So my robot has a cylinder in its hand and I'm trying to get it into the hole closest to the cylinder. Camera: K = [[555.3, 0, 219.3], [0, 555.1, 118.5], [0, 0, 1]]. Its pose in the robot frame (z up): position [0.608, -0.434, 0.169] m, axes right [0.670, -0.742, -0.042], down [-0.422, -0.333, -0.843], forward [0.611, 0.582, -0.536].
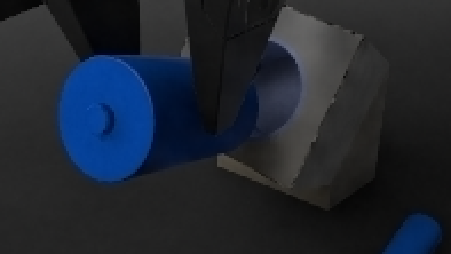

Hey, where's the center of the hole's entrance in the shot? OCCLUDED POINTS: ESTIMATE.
(253, 87)
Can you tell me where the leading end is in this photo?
(216, 106)
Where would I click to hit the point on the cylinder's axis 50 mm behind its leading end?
(123, 117)
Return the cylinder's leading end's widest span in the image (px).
95 px
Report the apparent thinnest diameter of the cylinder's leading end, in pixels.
81 px
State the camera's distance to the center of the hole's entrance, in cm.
19.8 cm
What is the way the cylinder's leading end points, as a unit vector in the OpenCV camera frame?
[0.50, -0.08, 0.86]
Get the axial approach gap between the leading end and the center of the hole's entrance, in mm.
8.2 mm
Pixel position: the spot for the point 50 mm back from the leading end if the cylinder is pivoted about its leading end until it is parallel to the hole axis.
(136, 89)
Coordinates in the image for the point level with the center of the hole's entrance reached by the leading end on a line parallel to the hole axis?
(226, 108)
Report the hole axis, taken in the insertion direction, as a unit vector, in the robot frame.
[0.81, 0.19, -0.56]
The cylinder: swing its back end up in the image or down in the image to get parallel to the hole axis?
up
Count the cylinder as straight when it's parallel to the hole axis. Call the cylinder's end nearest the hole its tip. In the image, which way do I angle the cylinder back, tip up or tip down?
Tip down
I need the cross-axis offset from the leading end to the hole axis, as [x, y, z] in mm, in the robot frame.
[7.0, -7.1, 7.8]
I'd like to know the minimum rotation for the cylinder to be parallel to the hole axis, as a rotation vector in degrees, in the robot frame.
[-1, 9, 2]
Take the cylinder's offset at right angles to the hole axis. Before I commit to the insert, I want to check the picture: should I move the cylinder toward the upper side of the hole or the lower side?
Move it toward the upper side in the picture.
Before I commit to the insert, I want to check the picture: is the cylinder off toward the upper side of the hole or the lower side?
It's off toward the lower side in the picture.
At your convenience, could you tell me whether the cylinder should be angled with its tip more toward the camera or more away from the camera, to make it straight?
Away
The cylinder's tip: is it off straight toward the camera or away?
Toward, by 3°.
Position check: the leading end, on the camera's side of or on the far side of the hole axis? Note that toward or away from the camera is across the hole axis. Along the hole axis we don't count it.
far side
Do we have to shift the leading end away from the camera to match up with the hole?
no
